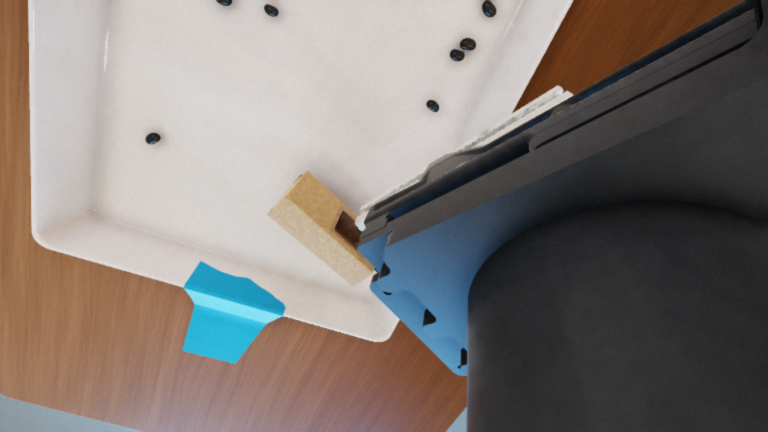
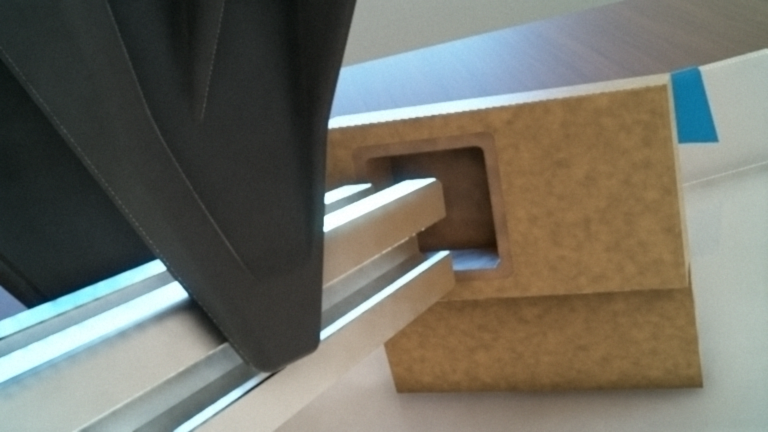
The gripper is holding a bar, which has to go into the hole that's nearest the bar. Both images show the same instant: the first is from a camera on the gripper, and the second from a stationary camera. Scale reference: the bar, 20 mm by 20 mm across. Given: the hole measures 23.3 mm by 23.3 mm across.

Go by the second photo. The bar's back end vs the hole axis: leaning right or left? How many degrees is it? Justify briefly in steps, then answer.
Leading end at (397, 237)
50 mm back along its center line: (246, 322)
If it were straight, that would be at (280, 341)
The difference has a component of 34.9 px left
At about 6.97 px/mm, that's 34.9 / 6.97 = 5.0 mm
Its back end leans asin(5.0 / 50) = 6° that way, so its leading end points right
Final answer: 6 degrees left
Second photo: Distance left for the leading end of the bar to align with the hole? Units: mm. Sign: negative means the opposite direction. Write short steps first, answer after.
Leading end at (397, 237), hole at (431, 212)
Gap along the axis ≈ 10.0 mm
Pushed straight in, it lands at (413, 222)
Its miss has a component of 18.2 px left
Scale that way ≈ 5.09 px/mm
Offset = 18.2 / 5.09 = 3.6 mm
Final answer: -3.6
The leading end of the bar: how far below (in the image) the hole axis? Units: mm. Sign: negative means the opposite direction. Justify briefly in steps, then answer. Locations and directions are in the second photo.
Leading end at (397, 237), hole at (431, 212)
Gap along the axis ≈ 10.0 mm
Pushed straight in, it lands at (413, 222)
Its miss has a component of 12.3 px down in the image
Scale that way ≈ 5.08 px/mm
Offset = 12.3 / 5.08 = 2.4 mm
Final answer: +2.4
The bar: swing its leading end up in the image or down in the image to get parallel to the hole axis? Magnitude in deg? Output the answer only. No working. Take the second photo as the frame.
2 degrees up
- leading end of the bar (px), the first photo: (368, 225)
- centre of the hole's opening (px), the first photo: (352, 231)
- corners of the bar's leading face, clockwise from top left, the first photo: (361, 205), (380, 227), (375, 246), (354, 223)
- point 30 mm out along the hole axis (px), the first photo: (387, 204)
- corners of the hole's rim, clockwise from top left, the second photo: (364, 158), (482, 144), (500, 267), (384, 274)
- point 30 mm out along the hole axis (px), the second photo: (380, 258)
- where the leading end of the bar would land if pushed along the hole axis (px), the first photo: (357, 234)
